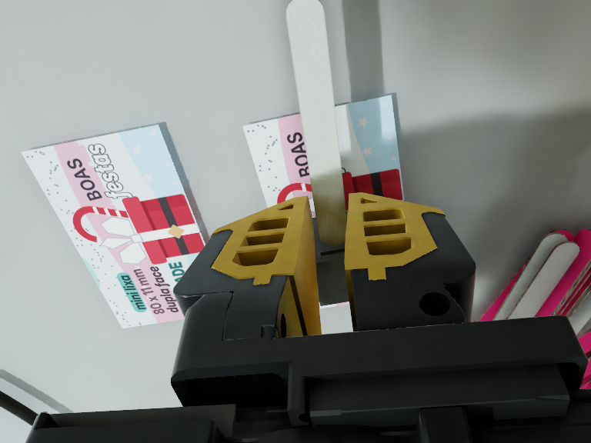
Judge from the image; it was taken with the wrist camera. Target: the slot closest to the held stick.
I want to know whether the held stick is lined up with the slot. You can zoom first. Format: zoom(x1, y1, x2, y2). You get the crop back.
zoom(270, 160, 390, 280)
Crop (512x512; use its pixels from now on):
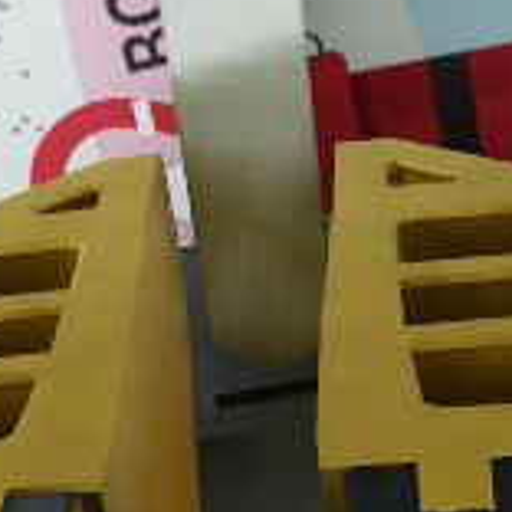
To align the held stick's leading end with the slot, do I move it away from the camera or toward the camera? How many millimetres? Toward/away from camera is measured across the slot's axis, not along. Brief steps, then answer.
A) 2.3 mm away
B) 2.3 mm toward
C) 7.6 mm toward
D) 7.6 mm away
Leading end at [276, 360], slot at [281, 390]
Gap along the axis ≈ 1.3 mm
Pushed straight in, it lands at [279, 372]
Its miss has a component of 18.2 px away from the camera
Scale that way ≈ 7.87 px/mm
Offset = 18.2 / 7.87 = 2.3 mm
=> B
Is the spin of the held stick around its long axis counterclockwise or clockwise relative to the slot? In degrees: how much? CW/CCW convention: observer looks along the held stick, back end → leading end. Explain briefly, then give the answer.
Across its leading end, its midline runs from [231, 366] to [321, 355]
Matched to the slot, that would run from [232, 366] to [321, 355]
So it's rolled about 0°
=> 0°
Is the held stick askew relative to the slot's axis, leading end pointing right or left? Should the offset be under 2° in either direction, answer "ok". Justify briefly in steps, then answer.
Leading end at [276, 360]
30 mm back along its center line: [234, 35]
If it were straight, that would be at [204, 44]
The difference has a component of 31.0 px right
At about 13.81 px/mm, that's 31.0 / 13.81 = 2.2 mm
Its back end leans asin(2.2 / 30) = 4° that way, so its leading end points left
=> Left
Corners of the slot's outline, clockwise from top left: [213, 395], [347, 371], [350, 386], [215, 410]
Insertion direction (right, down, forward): [0.22, 0.79, 0.57]
